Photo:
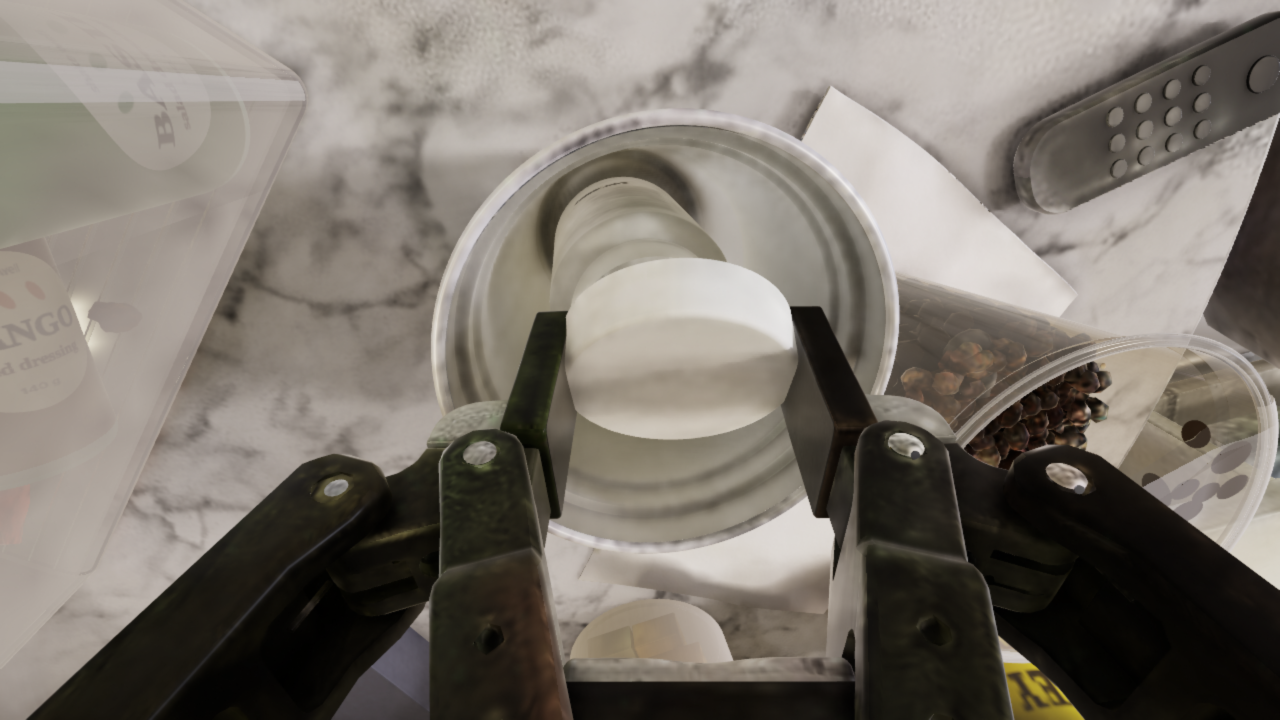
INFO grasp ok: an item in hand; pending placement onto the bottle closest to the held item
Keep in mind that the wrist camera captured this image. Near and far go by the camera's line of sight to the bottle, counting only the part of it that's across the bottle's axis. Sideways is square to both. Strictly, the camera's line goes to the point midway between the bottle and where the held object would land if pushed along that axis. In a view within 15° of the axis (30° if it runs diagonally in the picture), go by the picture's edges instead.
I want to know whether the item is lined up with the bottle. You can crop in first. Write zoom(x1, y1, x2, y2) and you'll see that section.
zoom(460, 110, 880, 530)
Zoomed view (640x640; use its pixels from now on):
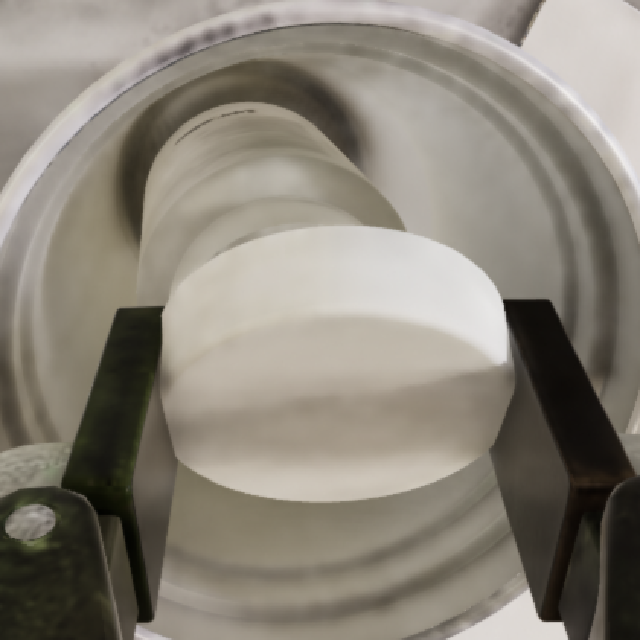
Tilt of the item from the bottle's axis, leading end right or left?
right
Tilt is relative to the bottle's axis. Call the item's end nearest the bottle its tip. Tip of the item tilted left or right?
Right
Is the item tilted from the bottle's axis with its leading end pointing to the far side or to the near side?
near side
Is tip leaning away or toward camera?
toward
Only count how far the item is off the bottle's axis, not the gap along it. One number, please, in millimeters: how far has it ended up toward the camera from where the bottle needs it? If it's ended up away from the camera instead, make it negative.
+7.4 mm
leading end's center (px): [330, 343]
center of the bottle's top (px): [296, 347]
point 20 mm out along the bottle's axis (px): [315, 401]
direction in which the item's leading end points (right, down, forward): [-0.02, -0.83, 0.56]
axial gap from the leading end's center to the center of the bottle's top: 19.6 mm
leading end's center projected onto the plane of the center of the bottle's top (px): [309, 295]
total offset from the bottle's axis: 8.8 mm
